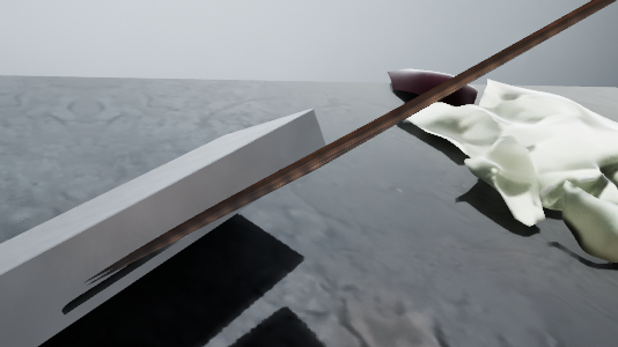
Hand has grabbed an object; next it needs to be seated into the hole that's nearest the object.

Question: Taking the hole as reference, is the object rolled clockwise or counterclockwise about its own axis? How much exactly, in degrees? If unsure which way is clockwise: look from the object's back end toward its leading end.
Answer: clockwise, 5°
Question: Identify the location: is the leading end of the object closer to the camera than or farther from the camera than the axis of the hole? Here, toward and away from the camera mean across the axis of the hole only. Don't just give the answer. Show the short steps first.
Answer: Leading end at (221,216), hole at (196,225)
Gap along the axis ≈ 6.4 mm
Pushed straight in, it lands at (203,218)
Its miss has a component of 7.6 px farther from the camera
Scale that way ≈ 3.09 px/mm
Offset = 7.6 / 3.09 = 2.5 mm
Final answer: farther
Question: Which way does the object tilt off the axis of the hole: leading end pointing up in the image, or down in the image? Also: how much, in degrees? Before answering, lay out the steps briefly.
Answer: Leading end at (221,216)
50 mm back along its center line: (384,124)
If it were straight, that would be at (419,185)
The difference has a component of 63.8 px up in the image
At about 5.87 px/mm, that's 63.8 / 5.87 = 10.9 mm
Its back end leans asin(10.9 / 50) = 13° that way, so its leading end points down in the image
Final answer: down, 13°
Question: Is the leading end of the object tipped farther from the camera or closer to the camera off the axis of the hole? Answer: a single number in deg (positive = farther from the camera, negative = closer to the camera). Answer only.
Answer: 7
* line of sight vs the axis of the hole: 41°
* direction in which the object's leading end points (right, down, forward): [-0.58, 0.33, 0.74]
